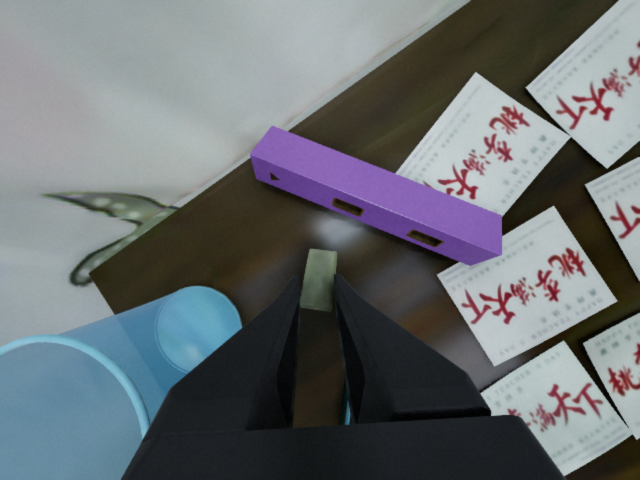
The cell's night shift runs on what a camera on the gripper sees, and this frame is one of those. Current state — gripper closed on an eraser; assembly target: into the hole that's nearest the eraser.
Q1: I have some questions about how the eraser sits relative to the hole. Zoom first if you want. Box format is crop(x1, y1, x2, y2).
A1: crop(220, 150, 410, 340)
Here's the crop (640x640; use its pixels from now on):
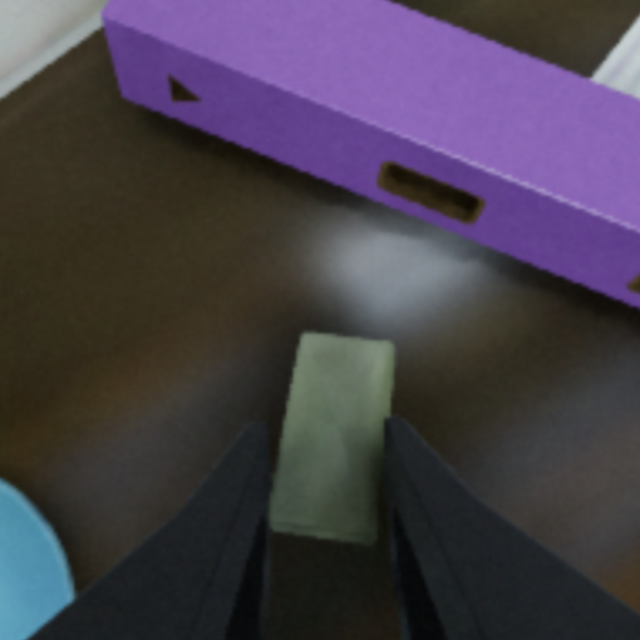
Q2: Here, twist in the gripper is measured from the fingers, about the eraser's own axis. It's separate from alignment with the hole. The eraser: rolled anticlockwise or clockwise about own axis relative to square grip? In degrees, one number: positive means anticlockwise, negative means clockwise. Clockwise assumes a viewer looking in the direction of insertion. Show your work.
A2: Across its leading end, its midline runs from (301, 337) to (395, 349)
Square in the fingers, that would run from (301, 337) to (395, 349)
So it's rolled about 0°
=> 0
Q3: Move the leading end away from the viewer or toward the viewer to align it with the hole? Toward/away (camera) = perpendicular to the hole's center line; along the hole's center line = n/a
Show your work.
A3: Leading end at (348, 343), hole at (429, 193)
Gap along the axis ≈ 36.6 mm
Pushed straight in, it lands at (410, 197)
Its miss has a component of 11.4 px away from the viewer
Scale that way ≈ 2.78 px/mm
Offset = 11.4 / 2.78 = 4.1 mm
=> Toward
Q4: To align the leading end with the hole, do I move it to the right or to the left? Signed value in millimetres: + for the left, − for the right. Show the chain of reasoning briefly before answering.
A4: Leading end at (348, 343), hole at (429, 193)
Gap along the axis ≈ 36.6 mm
Pushed straight in, it lands at (410, 197)
Its miss has a component of 16.0 px to the left
Scale that way ≈ 4.7 px/mm
Offset = 16.0 / 4.7 = 3.4 mm
=> -3.4
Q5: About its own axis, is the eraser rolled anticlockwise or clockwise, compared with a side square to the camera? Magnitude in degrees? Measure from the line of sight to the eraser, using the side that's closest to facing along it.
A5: 3° anticlockwise
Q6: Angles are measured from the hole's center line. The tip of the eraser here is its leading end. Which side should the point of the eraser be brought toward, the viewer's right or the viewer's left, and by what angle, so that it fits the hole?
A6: The viewer's right, 13°
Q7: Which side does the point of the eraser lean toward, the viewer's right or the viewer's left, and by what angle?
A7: The viewer's left, 13°
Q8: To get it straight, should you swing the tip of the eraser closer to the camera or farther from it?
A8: closer
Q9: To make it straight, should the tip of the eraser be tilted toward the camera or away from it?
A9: The tip should be tilted 7° toward the camera.
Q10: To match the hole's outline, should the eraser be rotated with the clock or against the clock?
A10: with
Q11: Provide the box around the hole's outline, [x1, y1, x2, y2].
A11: [380, 162, 481, 223]
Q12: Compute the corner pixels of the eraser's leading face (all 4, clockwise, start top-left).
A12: (301, 328), (397, 340), (394, 357), (302, 346)
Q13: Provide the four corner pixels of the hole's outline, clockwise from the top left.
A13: (388, 162), (481, 199), (467, 223), (380, 187)
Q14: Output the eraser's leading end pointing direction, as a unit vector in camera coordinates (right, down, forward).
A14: [0.14, -0.85, 0.51]
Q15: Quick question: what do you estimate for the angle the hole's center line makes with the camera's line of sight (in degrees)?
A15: 54
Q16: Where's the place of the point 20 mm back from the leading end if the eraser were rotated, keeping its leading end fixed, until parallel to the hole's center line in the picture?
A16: (308, 438)
